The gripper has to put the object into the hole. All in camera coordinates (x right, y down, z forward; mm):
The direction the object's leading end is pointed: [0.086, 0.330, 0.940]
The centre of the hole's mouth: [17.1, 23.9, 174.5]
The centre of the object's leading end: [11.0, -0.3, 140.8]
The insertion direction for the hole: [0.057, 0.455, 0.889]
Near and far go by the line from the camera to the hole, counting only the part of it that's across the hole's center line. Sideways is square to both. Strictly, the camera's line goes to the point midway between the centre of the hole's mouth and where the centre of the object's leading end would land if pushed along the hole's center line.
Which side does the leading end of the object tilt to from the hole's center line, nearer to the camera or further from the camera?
Further

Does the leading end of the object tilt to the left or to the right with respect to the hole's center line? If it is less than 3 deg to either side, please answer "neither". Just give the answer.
neither

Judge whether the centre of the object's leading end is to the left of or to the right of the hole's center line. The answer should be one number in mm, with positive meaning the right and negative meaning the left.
-4.4

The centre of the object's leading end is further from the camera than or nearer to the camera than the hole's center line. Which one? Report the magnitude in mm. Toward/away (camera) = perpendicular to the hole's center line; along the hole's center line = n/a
Further, 5.8 mm
